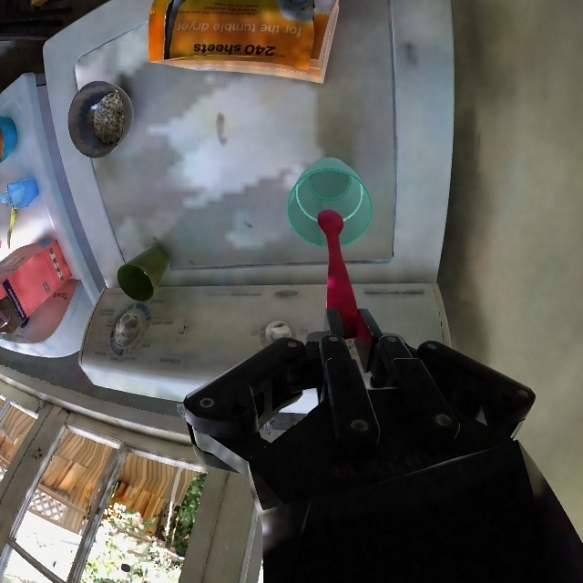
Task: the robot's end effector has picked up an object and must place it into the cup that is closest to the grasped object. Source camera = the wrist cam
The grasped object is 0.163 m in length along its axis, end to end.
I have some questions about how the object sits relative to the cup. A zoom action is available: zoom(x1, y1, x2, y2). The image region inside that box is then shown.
zoom(260, 110, 420, 270)
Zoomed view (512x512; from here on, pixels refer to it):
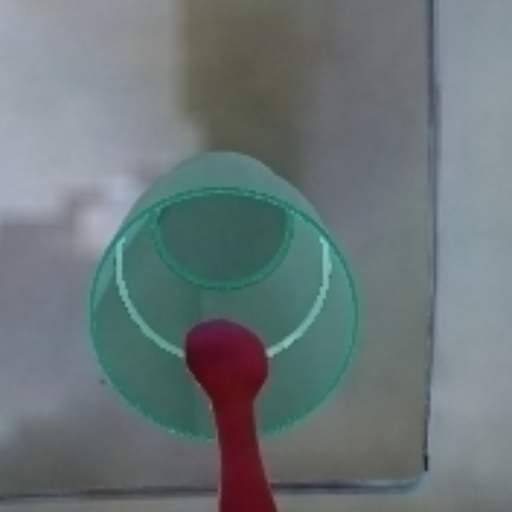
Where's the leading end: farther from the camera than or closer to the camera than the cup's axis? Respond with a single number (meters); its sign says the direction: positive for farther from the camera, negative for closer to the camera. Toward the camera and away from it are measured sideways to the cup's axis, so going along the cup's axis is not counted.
-0.0001
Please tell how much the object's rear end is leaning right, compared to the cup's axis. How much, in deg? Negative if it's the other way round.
+4
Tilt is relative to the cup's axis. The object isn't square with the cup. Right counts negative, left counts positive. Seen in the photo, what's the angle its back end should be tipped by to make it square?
4°
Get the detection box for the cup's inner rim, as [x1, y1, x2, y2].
[94, 193, 353, 437]
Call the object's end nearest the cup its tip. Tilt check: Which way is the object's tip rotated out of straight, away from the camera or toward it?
The tip is rotated 7° toward the camera.
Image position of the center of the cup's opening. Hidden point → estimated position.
(223, 320)
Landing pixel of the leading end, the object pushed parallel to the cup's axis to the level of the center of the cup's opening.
(223, 320)
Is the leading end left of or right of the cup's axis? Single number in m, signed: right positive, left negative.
-0.0001
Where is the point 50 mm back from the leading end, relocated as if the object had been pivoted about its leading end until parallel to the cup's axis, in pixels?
(222, 383)
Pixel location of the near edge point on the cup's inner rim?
(223, 192)
